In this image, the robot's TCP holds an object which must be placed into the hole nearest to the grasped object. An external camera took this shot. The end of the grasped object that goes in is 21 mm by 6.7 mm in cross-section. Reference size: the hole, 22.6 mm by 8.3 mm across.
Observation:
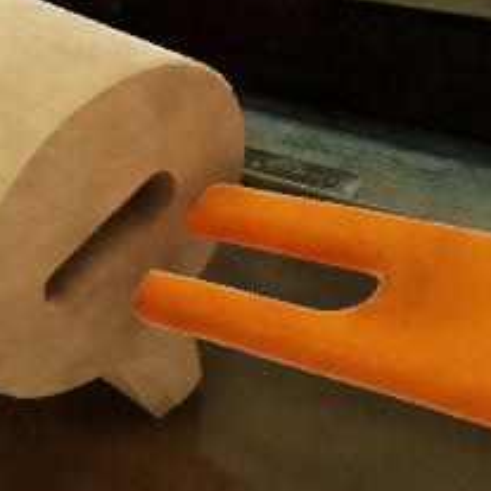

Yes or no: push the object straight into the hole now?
No. Swing the object's rear end 14 degrees down in the image and 7 degrees away from the camera, pivoting on its leading end. Shift the object 2.9 mm down in the image and 6.9 mm toward the camera. Then guide it straight in.
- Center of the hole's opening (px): (110, 242)
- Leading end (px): (172, 250)
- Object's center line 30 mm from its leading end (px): (434, 313)
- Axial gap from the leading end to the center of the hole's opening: 3.5 mm
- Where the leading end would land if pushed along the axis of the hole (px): (149, 237)
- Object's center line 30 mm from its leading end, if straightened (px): (410, 384)
